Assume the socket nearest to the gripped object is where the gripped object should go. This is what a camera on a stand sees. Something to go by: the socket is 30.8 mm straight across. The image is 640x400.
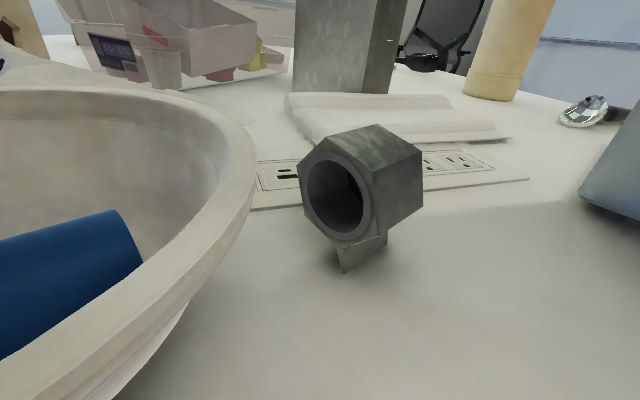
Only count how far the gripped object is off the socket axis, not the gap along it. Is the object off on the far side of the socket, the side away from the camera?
Yes

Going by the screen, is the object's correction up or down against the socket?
The correction is down on the screen.

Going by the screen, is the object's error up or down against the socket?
The error is up on the screen.

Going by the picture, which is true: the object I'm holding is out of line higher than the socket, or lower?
higher
